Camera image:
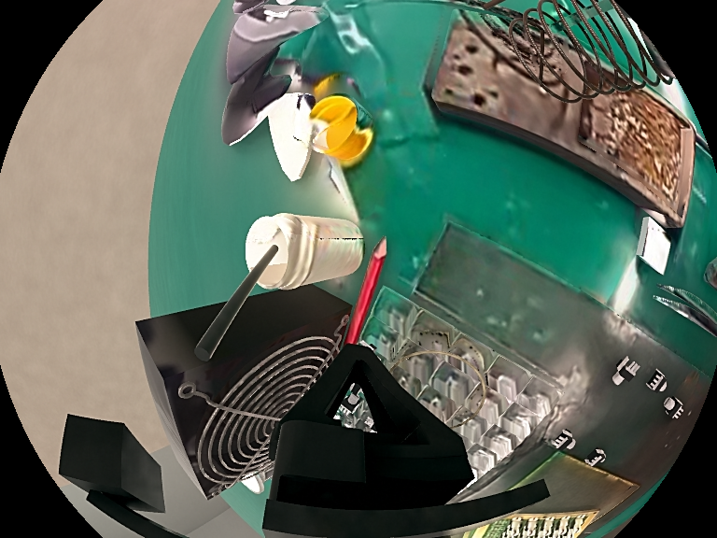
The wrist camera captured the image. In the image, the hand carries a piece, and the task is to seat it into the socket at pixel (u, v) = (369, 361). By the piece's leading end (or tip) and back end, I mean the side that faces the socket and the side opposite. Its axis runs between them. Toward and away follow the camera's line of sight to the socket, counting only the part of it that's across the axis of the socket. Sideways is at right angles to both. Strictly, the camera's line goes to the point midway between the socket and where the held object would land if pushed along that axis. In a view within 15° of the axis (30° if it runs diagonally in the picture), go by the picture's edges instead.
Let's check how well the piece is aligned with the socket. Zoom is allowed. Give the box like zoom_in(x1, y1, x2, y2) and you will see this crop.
zoom_in(300, 270, 440, 410)
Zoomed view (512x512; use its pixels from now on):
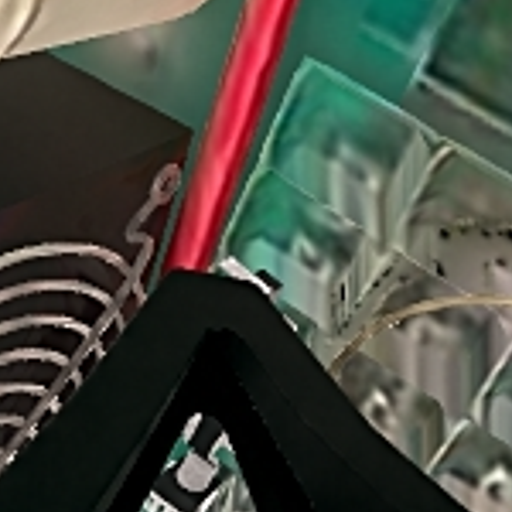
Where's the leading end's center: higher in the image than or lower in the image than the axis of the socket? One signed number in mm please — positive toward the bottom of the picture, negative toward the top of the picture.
-4.1
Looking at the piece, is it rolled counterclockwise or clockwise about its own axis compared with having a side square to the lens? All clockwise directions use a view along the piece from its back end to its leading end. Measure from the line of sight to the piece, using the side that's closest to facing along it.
Counterclockwise
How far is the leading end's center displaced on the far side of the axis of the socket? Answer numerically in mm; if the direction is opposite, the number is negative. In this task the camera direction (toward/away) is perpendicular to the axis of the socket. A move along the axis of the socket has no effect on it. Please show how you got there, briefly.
Leading end at [262, 297], socket at [255, 335]
Gap along the axis ≈ 3.8 mm
Pushed straight in, it lands at [273, 289]
Its miss has a component of 44.5 px to the near side
Scale that way ≈ 4.76 px/mm
Offset = 44.5 / 4.76 = 9.3 mm
So: -9.3
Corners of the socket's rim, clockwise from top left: [219, 258], [334, 334], [289, 410], [183, 335]
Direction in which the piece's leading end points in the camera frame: [0.62, -0.13, 0.77]
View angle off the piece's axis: 44°
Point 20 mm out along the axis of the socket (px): [193, 387]
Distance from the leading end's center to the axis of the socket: 10.2 mm
